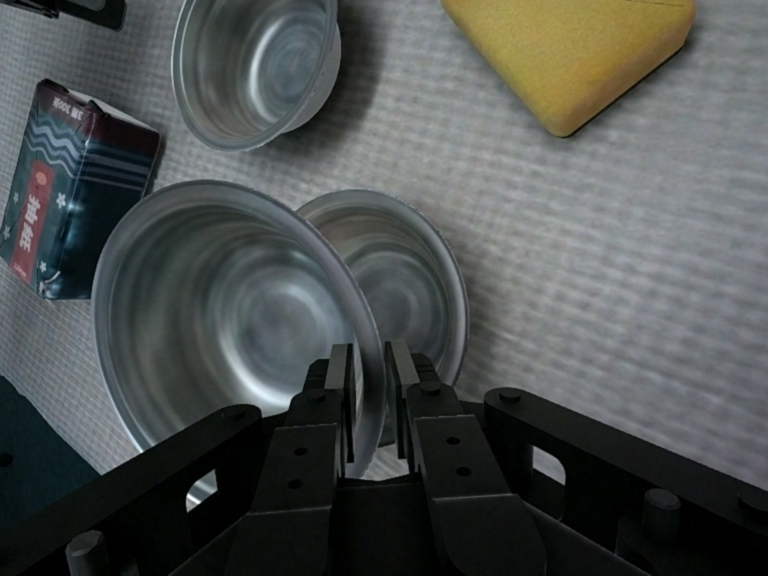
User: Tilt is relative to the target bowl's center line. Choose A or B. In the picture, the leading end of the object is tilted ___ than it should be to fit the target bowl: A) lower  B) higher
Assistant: B

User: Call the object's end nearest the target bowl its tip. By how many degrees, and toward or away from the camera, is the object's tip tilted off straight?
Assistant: 6 degrees, away from the camera.

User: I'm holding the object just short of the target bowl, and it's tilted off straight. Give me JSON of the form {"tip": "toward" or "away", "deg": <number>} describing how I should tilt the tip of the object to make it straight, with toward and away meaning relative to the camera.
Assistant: {"tip": "toward", "deg": 6}

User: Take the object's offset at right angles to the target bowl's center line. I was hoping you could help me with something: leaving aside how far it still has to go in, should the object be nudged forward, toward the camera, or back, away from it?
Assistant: forward

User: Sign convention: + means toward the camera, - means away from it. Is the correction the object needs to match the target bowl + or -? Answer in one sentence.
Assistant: The correction is +.

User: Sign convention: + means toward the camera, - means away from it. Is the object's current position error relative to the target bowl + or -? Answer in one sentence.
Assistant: The error is -.

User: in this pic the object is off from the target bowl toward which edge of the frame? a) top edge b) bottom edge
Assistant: b

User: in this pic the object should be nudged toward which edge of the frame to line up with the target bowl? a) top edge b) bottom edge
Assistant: a
